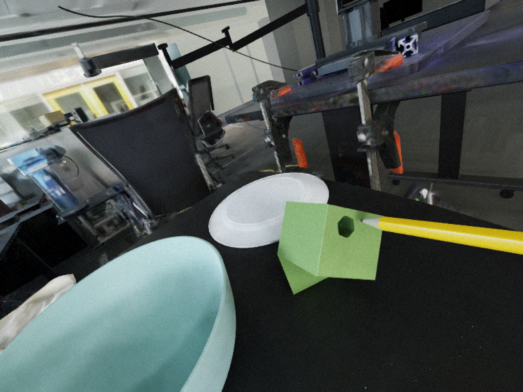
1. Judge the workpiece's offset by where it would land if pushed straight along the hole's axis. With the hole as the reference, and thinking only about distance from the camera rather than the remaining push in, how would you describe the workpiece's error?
Further from the camera than the target
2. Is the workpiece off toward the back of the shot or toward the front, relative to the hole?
Toward the back
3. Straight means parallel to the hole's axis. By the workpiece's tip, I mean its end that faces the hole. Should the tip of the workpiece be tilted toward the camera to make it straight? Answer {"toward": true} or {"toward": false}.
{"toward": false}
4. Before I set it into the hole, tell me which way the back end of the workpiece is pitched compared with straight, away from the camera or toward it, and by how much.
Away from the camera by 5°
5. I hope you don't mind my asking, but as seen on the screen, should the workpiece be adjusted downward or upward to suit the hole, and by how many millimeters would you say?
Downward, 5.3 mm
